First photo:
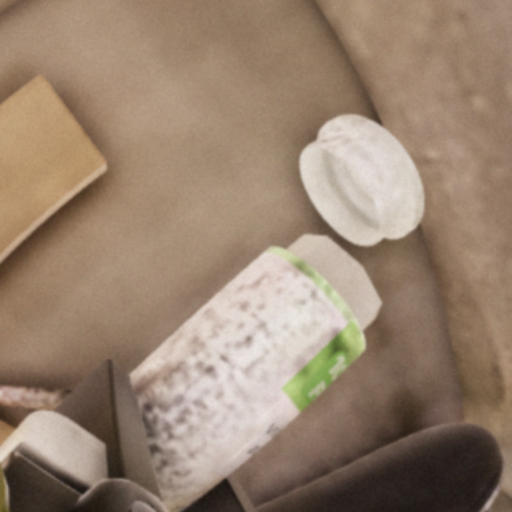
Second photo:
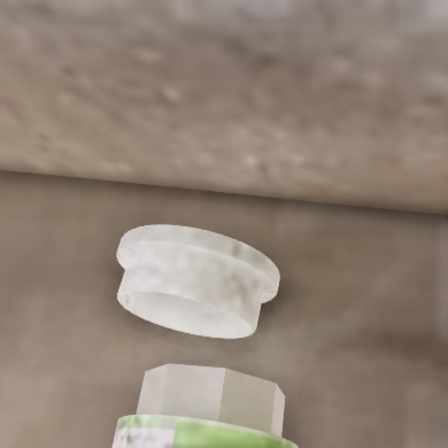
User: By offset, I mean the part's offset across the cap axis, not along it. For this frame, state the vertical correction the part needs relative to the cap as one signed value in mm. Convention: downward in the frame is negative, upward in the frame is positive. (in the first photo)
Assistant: +15.0 mm
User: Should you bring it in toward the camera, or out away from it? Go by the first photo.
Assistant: Out away from it
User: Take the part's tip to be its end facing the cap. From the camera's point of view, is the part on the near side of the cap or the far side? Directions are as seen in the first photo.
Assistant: The near side.
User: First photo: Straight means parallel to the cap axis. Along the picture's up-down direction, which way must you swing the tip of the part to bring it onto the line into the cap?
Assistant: Downward
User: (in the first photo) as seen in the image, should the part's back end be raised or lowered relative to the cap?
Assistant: it should be raised.
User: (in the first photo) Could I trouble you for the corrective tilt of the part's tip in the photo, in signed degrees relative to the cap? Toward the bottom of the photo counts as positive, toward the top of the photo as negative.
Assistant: +5°
